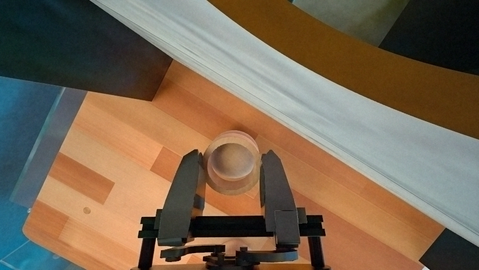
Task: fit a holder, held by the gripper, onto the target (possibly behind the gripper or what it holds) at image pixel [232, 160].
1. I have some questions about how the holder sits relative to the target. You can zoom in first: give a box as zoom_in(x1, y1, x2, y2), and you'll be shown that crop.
zoom_in(190, 110, 290, 210)
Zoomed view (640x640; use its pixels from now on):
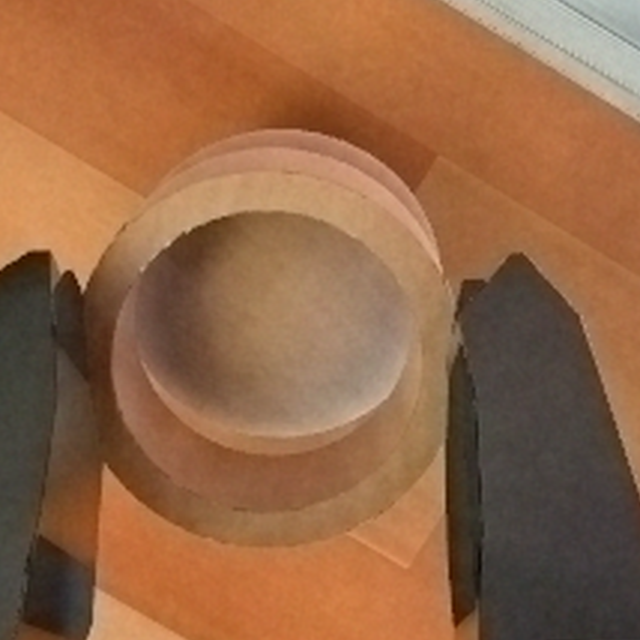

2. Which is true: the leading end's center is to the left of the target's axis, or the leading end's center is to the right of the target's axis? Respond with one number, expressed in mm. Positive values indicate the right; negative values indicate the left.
0.2

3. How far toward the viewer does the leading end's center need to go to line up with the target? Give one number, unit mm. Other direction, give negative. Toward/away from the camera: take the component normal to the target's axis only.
-0.2

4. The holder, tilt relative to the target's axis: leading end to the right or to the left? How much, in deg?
left, 0.2°

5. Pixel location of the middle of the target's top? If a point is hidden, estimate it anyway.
(271, 321)

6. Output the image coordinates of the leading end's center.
(273, 322)

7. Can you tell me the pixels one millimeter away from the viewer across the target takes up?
8.3

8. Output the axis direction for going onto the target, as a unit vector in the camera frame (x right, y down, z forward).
[0.01, -0.15, 0.99]

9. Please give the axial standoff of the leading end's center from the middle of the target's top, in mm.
1.1 mm

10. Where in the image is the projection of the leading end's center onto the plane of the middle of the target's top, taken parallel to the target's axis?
(273, 319)

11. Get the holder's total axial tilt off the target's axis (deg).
0.4°
